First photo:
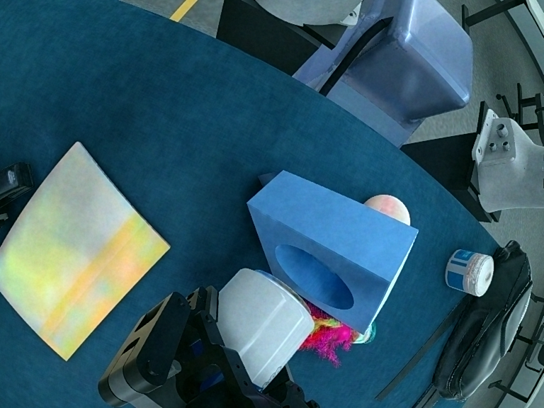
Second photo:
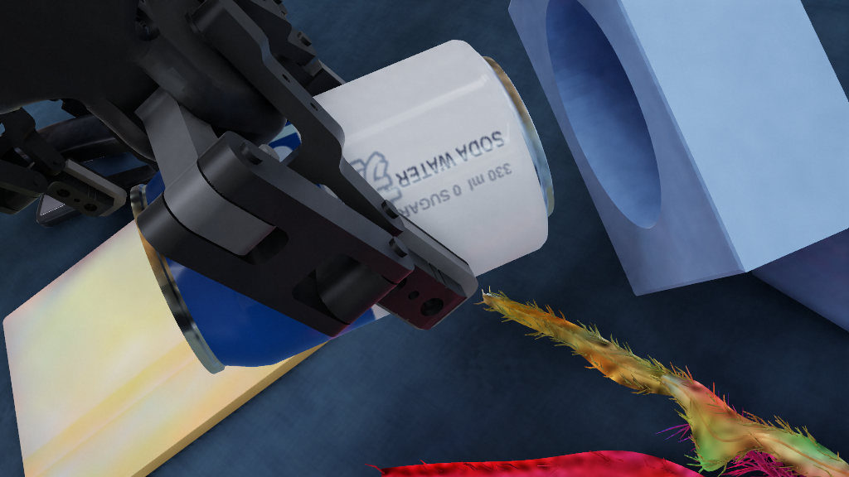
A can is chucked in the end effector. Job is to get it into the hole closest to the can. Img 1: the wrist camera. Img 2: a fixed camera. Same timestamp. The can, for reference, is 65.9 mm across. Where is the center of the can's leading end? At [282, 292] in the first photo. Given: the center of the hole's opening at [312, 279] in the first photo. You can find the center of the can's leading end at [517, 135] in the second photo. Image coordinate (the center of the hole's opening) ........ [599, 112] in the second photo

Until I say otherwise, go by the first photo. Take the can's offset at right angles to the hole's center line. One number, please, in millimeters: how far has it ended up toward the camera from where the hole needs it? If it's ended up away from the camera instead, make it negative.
+0.9 mm
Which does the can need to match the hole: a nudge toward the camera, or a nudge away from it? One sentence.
It needs a nudge away from the camera.
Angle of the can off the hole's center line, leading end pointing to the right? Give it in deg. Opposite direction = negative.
-2
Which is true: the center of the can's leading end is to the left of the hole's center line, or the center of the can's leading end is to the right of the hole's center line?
Left
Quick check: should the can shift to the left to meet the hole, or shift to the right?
It should shift to the right.
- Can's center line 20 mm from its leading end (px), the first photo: [264, 314]
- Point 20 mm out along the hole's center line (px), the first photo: [295, 299]
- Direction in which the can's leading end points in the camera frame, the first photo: [0.63, -0.64, 0.44]
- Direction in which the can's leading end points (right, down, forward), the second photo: [0.91, -0.39, 0.10]
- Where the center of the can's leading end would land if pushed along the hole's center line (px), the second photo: [587, 107]
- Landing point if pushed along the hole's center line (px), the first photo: [301, 270]
